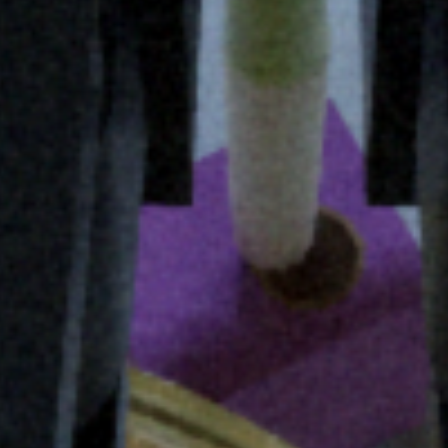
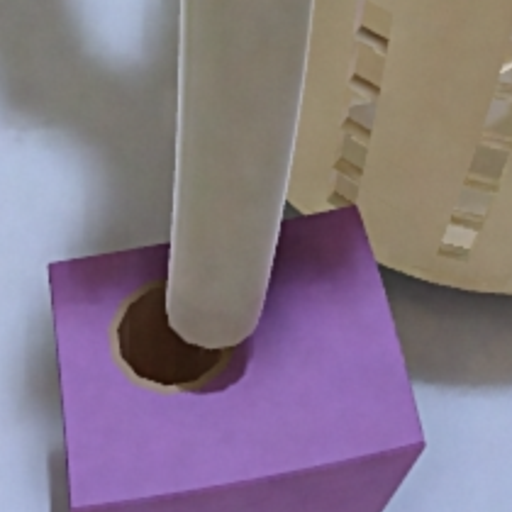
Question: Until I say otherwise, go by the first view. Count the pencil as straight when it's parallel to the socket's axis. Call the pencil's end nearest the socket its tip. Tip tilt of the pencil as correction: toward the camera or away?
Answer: As correction, the tip should be tilted 10° toward the camera.
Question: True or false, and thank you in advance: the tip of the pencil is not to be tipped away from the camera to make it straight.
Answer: True
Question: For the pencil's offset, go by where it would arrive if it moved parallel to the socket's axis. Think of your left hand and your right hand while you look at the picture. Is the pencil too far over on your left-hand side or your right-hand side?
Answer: It's too far over on the left-hand side.
